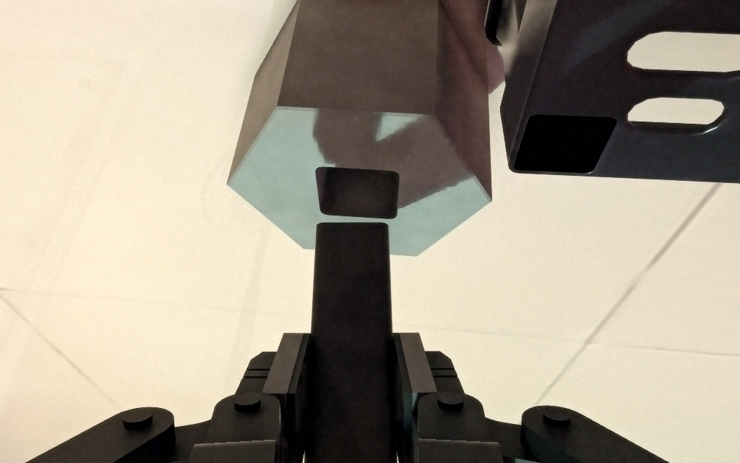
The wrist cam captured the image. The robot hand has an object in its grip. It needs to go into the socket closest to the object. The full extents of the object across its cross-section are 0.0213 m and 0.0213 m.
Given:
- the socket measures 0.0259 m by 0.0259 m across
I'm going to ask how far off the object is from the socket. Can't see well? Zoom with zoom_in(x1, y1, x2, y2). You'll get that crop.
zoom_in(90, 23, 530, 463)
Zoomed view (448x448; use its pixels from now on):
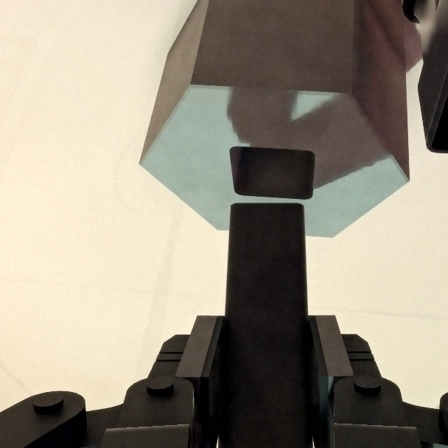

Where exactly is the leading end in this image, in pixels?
[267, 223]

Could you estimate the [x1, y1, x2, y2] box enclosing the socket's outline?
[228, 145, 315, 200]

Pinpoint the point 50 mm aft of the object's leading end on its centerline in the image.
[266, 387]

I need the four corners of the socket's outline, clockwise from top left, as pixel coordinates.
[228, 145], [315, 150], [312, 200], [234, 195]

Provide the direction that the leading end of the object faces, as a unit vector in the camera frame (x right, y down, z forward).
[-0.01, -0.81, 0.59]

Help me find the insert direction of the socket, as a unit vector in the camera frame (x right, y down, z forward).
[0.08, -0.84, 0.54]

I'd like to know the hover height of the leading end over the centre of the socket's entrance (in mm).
18 mm

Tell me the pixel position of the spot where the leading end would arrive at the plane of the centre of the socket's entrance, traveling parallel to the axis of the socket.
[272, 174]

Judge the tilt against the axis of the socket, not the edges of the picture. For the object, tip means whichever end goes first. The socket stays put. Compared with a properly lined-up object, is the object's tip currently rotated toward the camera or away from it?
The tip is rotated 3.5° away from the camera.

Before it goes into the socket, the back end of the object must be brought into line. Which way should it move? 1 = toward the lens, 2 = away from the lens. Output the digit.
2

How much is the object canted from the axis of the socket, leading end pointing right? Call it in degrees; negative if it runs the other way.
-4.9

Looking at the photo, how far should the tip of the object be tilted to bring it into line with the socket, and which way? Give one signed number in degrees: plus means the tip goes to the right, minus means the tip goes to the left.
4.9°

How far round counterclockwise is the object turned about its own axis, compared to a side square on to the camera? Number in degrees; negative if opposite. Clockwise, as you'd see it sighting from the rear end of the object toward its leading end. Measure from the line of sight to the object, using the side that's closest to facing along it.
+0.5

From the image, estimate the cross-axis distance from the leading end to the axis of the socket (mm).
0 mm
